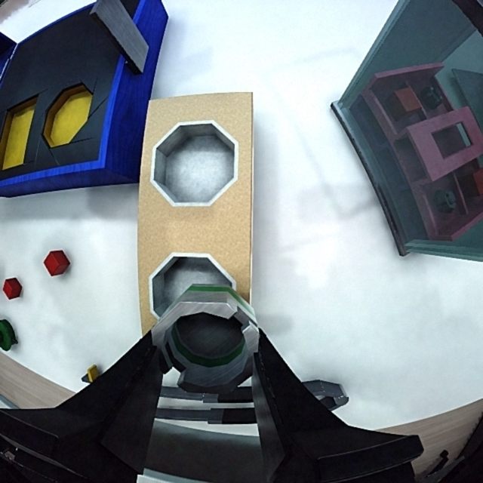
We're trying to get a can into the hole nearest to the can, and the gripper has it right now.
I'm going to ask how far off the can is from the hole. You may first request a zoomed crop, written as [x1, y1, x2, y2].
[80, 230, 320, 470]
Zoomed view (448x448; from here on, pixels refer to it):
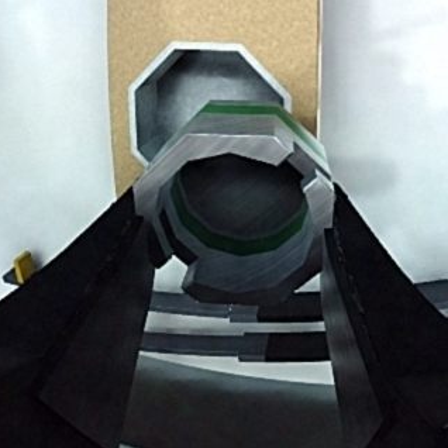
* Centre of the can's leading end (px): (244,175)
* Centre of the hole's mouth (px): (206,126)
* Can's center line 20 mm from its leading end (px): (237,207)
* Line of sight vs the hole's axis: 22 degrees
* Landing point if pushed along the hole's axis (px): (249,166)
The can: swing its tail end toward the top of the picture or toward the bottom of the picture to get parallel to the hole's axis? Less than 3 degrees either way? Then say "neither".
neither
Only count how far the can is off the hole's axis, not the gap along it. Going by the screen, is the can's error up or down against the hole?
The error is down on the screen.
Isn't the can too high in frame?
No
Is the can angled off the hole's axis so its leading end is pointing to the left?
Yes
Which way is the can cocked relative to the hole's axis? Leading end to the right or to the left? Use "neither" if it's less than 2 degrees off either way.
Left
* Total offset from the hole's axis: 16 mm
